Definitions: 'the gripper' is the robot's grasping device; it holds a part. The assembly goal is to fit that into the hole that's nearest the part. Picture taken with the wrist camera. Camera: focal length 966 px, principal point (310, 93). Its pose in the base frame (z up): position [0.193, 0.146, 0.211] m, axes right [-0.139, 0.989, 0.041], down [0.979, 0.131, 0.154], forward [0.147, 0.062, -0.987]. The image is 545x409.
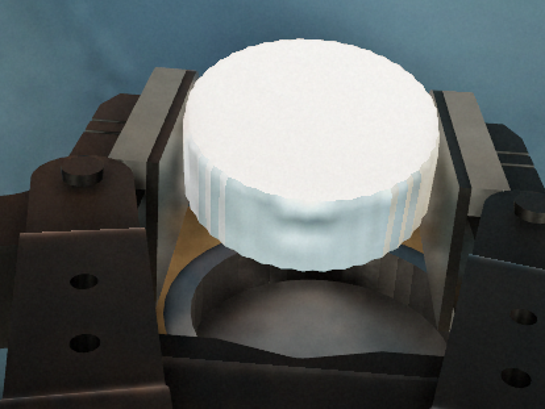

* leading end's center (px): (307, 178)
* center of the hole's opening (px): (326, 309)
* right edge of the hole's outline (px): (461, 322)
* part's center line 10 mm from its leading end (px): (311, 130)
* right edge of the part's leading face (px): (430, 190)
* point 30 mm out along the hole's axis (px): (342, 138)
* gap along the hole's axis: 18.4 mm
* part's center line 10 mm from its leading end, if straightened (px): (312, 121)
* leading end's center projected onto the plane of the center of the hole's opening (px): (299, 276)

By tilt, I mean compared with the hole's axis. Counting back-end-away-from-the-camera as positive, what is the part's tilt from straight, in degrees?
-16 degrees

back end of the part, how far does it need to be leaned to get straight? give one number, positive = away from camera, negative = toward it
+16°

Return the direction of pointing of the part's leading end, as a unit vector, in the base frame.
[0.87, 0.08, -0.50]

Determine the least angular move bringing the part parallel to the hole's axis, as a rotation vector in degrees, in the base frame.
[1, -16, -1]

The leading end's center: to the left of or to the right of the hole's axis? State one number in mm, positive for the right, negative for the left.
-4.8

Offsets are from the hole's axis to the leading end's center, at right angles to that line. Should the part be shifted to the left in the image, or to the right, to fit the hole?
It should be shifted to the right.

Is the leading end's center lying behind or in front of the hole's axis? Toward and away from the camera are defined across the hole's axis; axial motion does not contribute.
behind

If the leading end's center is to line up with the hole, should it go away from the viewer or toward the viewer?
toward

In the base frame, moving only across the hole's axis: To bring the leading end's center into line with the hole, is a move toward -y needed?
no
